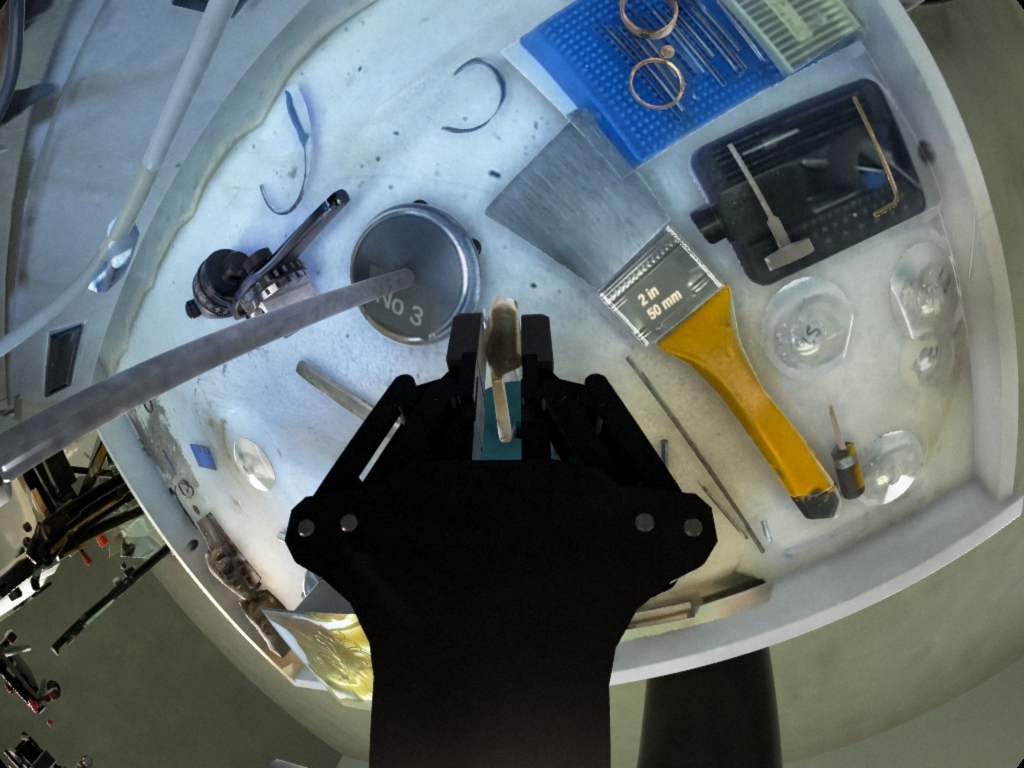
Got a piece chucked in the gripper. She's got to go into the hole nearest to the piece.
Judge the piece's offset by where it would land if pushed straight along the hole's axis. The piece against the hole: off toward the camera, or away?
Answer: toward the camera

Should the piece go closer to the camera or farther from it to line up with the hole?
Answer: Farther

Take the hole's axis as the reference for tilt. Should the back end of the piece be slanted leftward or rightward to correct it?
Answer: It should be slanted rightward.

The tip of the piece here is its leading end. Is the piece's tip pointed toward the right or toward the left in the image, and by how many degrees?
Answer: Toward the right, 4.1°

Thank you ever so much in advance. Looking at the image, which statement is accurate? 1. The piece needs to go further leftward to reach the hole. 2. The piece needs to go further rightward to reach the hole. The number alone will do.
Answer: 2

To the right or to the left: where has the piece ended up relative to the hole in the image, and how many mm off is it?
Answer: To the left, 6.0 mm

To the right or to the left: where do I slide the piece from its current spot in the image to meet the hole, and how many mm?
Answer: To the right, 6.0 mm

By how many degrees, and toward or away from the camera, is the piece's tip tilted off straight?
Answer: 2.6 degrees, toward the camera.

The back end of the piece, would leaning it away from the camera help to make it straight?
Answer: No

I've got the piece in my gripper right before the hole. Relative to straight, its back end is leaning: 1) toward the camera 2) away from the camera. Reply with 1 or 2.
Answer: 2

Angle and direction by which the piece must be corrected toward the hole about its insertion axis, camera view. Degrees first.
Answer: 18.3° clockwise

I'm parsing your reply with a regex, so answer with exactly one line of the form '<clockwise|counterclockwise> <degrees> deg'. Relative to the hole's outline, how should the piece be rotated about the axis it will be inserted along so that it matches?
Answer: clockwise 18.3 deg

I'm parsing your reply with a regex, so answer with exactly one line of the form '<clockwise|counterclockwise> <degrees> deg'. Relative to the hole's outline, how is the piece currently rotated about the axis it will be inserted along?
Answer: counterclockwise 18.3 deg
